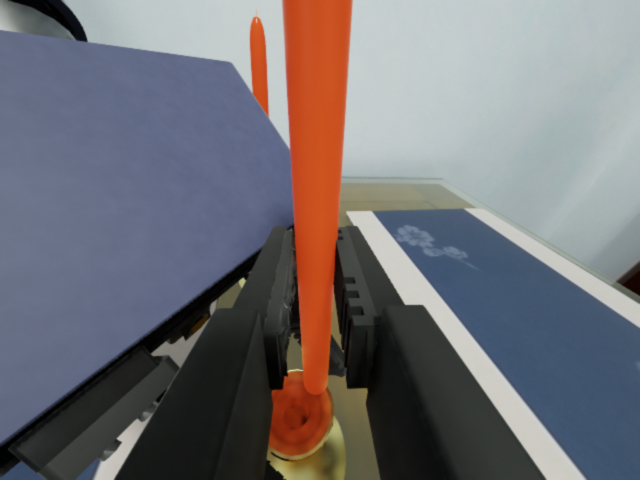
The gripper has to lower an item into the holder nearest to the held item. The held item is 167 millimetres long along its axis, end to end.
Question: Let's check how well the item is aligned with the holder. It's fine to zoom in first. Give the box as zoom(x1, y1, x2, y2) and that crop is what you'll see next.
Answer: zoom(220, 290, 410, 480)
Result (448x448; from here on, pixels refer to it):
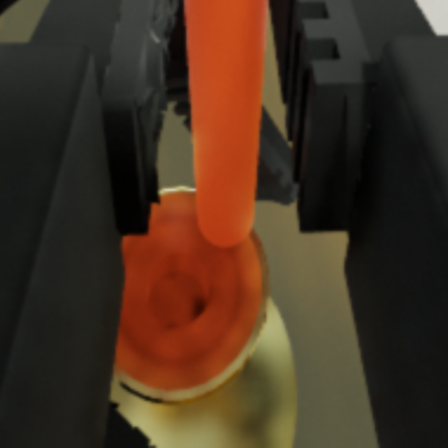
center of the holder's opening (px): (179, 278)
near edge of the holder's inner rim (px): (162, 384)
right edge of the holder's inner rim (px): (258, 290)
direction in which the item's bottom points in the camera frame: [-0.01, 0.80, 0.59]
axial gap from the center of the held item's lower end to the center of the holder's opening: 0.5 mm
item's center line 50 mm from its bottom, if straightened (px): (251, 69)
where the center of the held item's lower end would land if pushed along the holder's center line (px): (225, 218)

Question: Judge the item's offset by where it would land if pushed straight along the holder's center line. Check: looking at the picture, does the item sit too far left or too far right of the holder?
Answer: Too far right

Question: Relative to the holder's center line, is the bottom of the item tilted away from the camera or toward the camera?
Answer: away

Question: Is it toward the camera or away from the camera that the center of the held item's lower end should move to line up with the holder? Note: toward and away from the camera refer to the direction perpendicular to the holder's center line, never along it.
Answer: toward

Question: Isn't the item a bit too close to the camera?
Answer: No

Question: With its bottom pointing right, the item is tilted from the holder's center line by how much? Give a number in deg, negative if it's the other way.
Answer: 4.3

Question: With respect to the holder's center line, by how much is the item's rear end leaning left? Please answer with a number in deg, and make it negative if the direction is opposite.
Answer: 4.3
